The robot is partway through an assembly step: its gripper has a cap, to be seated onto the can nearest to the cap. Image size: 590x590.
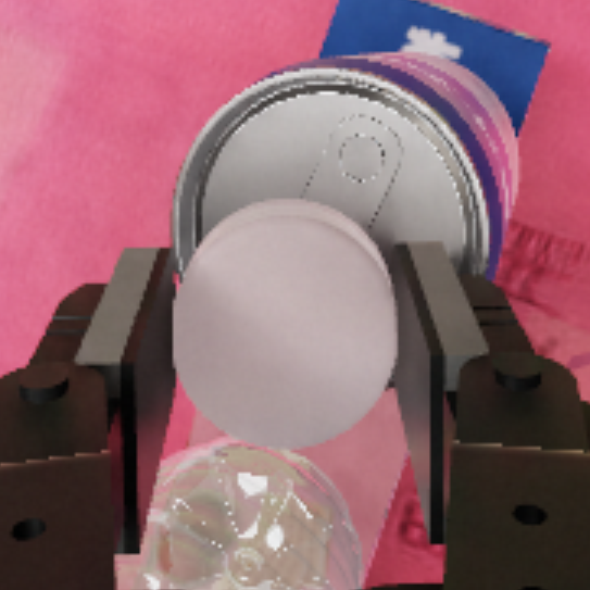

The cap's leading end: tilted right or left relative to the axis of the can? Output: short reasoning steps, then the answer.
Leading end at (287, 305)
10 mm back along its center line: (285, 324)
If it were straight, that would be at (269, 322)
The difference has a component of 15.1 px right
At about 6.74 px/mm, that's 15.1 / 6.74 = 2.2 mm
Its tail end leans asin(2.2 / 10) = 13° that way, so its leading end points left
Answer: Left

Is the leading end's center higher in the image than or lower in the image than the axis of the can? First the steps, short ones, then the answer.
Leading end at (287, 305), can at (327, 228)
Gap along the axis ≈ 6.7 mm
Pushed straight on, it lands at (297, 295)
Its miss has a component of 68.0 px toward the bottom of the picture
Scale that way ≈ 6.4 px/mm
Offset = 68.0 / 6.4 = 10.6 mm
Answer: Lower

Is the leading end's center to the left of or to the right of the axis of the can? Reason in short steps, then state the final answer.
Leading end at (287, 305), can at (327, 228)
Gap along the axis ≈ 6.7 mm
Pushed straight on, it lands at (297, 295)
Its miss has a component of 29.5 px left
Scale that way ≈ 6.13 px/mm
Offset = 29.5 / 6.13 = 4.8 mm
Answer: Left

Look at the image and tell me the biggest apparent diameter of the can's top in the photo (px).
279 px

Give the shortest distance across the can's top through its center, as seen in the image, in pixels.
262 px
